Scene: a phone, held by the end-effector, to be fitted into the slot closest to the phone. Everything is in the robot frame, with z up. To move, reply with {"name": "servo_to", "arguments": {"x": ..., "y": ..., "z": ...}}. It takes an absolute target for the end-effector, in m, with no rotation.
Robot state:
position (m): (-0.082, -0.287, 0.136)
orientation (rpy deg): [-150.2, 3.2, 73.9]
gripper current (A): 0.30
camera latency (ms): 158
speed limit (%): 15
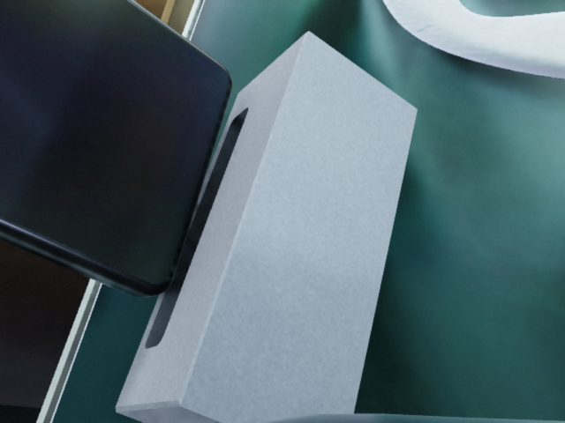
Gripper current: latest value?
0.30 A
